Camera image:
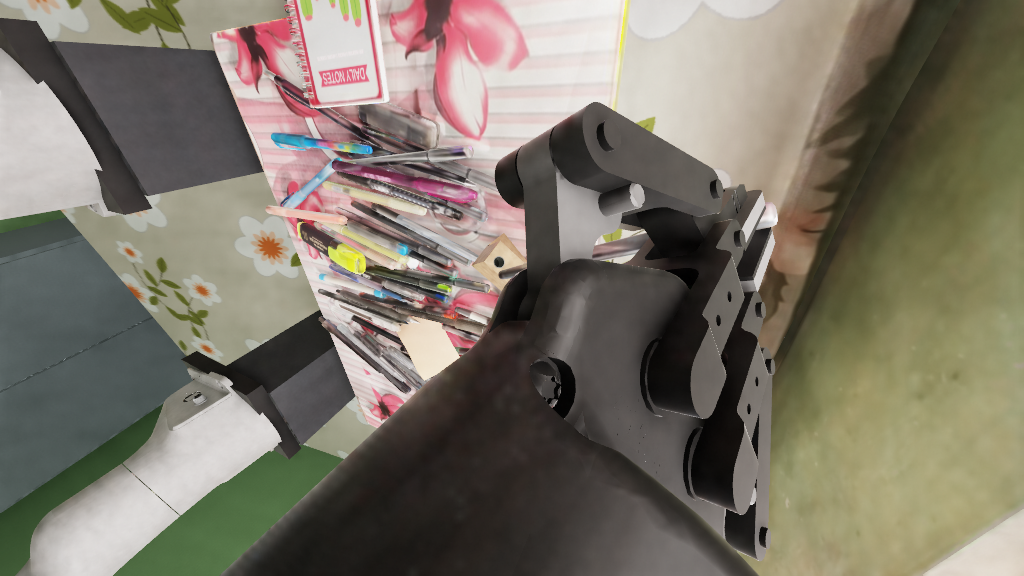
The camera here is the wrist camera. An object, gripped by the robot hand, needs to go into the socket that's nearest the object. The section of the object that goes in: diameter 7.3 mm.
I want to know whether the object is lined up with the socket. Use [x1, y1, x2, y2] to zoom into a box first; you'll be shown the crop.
[440, 220, 540, 320]
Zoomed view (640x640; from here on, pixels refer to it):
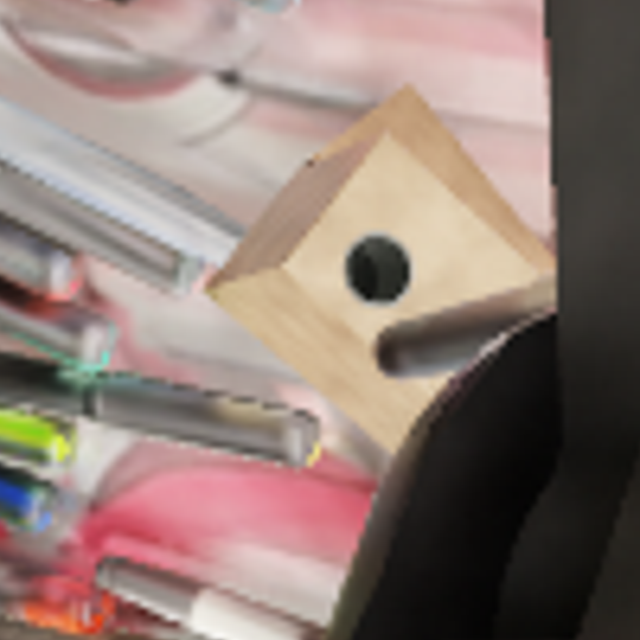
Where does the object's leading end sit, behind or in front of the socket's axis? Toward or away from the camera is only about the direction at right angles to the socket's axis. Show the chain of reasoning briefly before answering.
Leading end at (389,354), socket at (378,269)
Gap along the axis ≈ 11.1 mm
Pushed straight in, it lands at (354,360)
Its miss has a component of 42.9 px toward the viewer
Scale that way ≈ 7.98 px/mm
Offset = 42.9 / 7.98 = 5.4 mm
So: In front
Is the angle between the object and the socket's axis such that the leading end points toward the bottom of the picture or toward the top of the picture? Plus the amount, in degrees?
Down, 1°
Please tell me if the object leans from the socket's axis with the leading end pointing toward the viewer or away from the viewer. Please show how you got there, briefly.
If it were straight, the object would be seen about 22° from end-on
It's seen about 42° from end-on
Its tail end leans 42 - 22 = 20° away from the viewer, so its leading end points toward the viewer
So: Toward
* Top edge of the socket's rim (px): (371,236)
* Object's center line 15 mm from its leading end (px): (482,333)
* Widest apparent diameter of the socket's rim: 68 px
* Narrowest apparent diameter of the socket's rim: 62 px
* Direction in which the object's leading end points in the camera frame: [-0.68, 0.12, 0.72]
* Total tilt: 21°
